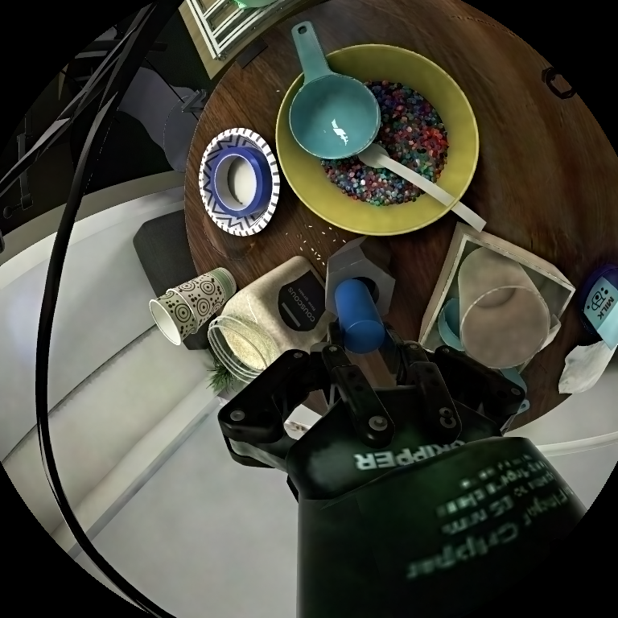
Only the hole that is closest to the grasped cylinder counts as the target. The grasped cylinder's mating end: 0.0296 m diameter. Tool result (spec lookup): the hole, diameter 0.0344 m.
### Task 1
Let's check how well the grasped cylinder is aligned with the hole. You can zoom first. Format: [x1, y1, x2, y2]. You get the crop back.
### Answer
[300, 230, 410, 340]
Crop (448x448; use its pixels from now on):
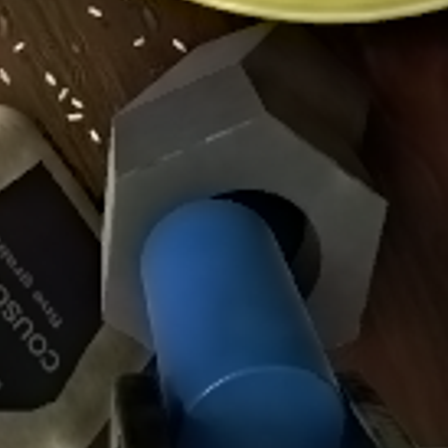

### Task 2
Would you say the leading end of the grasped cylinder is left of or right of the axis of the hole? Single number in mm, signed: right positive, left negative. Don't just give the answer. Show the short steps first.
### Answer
Leading end at (209, 260), hole at (244, 263)
Gap along the axis ≈ 1.9 mm
Pushed straight in, it lands at (208, 256)
Its miss has a component of 33.0 px left
Scale that way ≈ 4.61 px/mm
Offset = 33.0 / 4.61 = 7.2 mm
=> -7.2

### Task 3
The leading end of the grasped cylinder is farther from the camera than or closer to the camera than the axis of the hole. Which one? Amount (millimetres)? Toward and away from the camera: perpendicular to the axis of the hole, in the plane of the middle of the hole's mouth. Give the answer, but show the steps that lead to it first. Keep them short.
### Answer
Leading end at (209, 260), hole at (244, 263)
Gap along the axis ≈ 1.9 mm
Pushed straight in, it lands at (208, 256)
Its miss has a component of 16.2 px closer to the camera
Scale that way ≈ 4.13 px/mm
Offset = 16.2 / 4.13 = 3.9 mm
=> closer, 3.9 mm

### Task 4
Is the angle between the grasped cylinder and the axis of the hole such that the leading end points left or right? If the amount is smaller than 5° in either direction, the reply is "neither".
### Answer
neither
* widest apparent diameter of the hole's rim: 158 px
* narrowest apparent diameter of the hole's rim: 140 px
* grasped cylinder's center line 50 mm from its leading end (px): (253, 404)
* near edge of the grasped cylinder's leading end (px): (192, 200)
